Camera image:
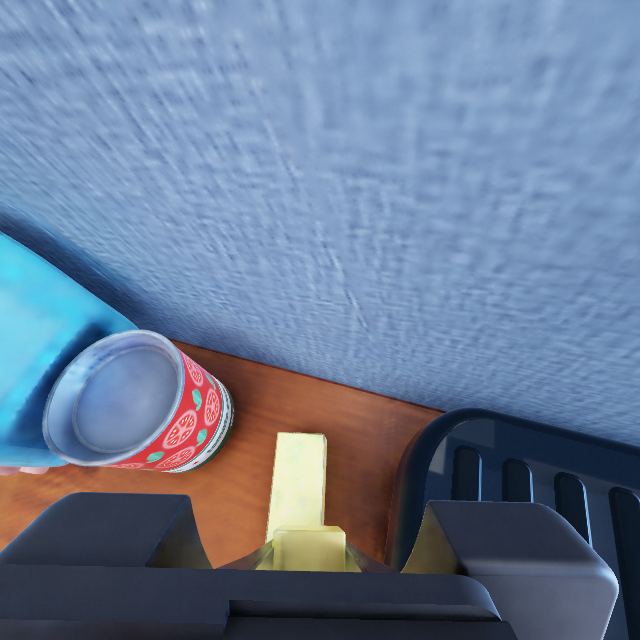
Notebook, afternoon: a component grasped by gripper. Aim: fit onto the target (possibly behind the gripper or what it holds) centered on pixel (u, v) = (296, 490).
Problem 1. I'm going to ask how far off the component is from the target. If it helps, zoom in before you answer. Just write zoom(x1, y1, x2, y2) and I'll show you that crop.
zoom(180, 350, 470, 640)
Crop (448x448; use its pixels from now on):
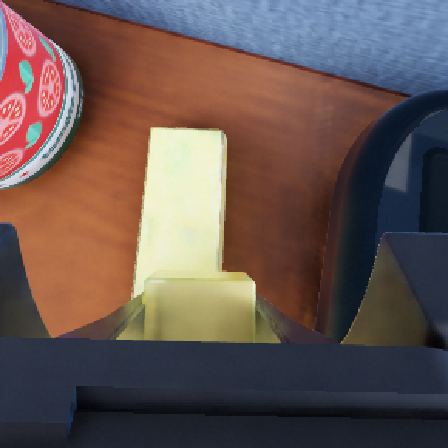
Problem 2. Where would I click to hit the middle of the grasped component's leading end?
x=199, y=333
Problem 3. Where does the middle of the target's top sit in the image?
x=180, y=216
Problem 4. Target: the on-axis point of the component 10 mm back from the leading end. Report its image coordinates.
x=199, y=340
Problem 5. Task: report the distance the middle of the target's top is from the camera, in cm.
19.1 cm
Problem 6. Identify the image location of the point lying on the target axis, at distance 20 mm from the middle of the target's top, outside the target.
x=171, y=218
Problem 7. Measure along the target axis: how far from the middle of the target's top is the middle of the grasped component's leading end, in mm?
Can't tell exactly when looking along the axis: probably 7 to 27 mm. A look from the side would settle it.
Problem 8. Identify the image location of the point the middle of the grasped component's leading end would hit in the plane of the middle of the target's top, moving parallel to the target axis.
x=204, y=320
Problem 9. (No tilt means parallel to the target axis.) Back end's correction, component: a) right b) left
b
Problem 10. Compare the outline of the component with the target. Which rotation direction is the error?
Counterclockwise
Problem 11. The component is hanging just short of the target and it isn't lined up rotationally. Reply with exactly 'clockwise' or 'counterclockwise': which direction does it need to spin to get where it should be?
clockwise
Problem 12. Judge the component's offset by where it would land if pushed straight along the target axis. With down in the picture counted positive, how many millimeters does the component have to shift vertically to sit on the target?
-29.5 mm
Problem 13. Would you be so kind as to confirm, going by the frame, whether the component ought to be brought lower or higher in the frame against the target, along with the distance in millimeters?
Higher, 29.5 mm
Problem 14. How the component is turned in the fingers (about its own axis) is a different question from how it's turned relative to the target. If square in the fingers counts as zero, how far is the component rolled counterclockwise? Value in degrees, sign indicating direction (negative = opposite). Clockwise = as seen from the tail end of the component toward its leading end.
1
